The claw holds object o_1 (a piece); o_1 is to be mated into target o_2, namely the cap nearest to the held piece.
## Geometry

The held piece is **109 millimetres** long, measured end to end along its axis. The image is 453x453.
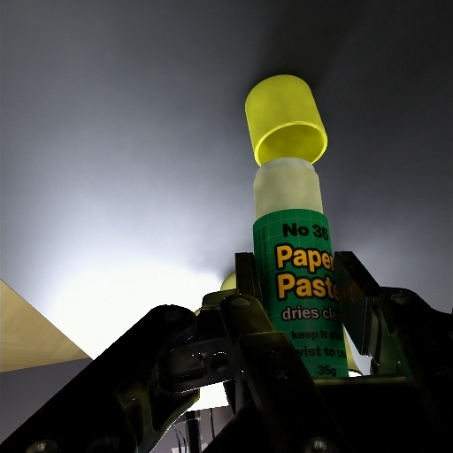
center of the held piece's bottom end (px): (284, 172)
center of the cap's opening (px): (291, 149)
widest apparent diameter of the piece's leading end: 59 px
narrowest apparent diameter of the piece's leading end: 31 px
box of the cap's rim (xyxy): [258, 124, 324, 171]
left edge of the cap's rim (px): (258, 158)
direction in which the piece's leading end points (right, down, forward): [-0.03, -0.91, 0.42]
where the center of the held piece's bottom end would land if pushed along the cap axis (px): (282, 163)
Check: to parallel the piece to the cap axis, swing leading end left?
yes
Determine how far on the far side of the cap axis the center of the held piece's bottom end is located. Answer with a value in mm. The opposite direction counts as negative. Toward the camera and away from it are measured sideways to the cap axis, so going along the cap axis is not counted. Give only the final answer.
+7.5
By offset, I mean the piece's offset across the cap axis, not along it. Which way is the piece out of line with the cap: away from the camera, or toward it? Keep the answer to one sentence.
It is out of line away from the camera.
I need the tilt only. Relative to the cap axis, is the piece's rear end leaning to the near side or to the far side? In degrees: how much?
far side, 6.6 degrees
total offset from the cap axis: 9.0 mm
